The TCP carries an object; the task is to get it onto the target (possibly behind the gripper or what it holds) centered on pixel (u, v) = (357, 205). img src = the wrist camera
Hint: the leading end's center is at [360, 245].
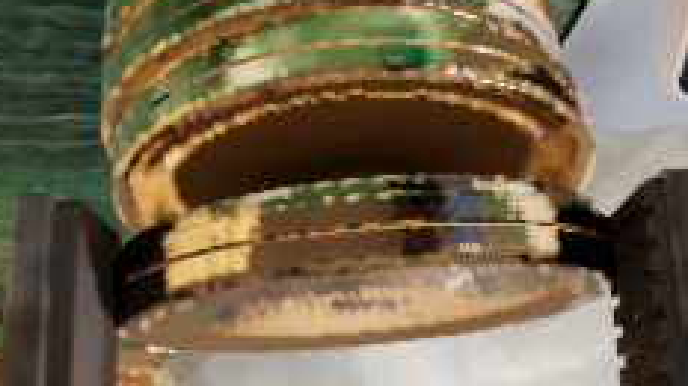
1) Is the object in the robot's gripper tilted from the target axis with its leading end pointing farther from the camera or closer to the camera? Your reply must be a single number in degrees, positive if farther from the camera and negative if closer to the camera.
-10

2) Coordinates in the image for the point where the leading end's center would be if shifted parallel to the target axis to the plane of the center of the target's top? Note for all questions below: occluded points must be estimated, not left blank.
[356, 205]

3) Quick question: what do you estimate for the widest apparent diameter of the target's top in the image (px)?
485 px

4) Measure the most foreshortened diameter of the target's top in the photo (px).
209 px

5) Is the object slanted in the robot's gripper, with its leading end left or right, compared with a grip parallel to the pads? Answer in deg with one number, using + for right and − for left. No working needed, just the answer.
-3

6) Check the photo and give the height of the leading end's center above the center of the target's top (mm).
6.8 mm

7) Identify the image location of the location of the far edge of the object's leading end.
[364, 287]

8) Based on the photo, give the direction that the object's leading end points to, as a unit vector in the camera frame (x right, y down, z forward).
[-0.09, -0.96, 0.26]

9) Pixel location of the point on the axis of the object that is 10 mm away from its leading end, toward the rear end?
[366, 311]

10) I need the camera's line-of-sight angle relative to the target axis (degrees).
65°

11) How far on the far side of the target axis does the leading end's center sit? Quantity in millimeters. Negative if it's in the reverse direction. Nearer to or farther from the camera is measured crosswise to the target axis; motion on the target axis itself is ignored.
+0.1

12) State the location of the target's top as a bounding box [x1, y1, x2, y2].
[113, 73, 597, 288]
